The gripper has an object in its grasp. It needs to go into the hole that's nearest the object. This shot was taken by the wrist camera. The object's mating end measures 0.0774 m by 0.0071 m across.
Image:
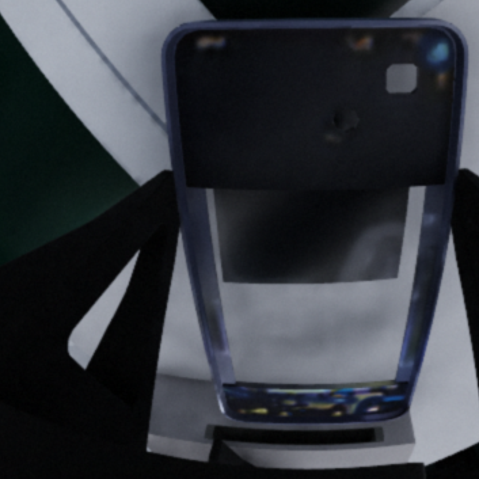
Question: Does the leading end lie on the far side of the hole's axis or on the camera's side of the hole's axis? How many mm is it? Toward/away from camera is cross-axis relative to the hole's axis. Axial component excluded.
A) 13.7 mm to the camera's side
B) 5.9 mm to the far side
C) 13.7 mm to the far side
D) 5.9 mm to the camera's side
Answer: D
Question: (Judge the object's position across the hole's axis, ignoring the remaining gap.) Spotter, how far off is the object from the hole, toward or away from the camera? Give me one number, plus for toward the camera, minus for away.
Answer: +5.9 mm
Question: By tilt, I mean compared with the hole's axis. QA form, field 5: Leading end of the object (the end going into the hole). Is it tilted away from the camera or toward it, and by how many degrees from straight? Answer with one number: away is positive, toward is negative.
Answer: -3°
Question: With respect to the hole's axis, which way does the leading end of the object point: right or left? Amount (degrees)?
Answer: left, 1°
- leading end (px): (315, 419)
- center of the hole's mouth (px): (293, 437)
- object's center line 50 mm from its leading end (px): (315, 353)
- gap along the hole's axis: 32.3 mm
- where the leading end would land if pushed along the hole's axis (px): (316, 445)
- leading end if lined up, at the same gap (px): (289, 410)
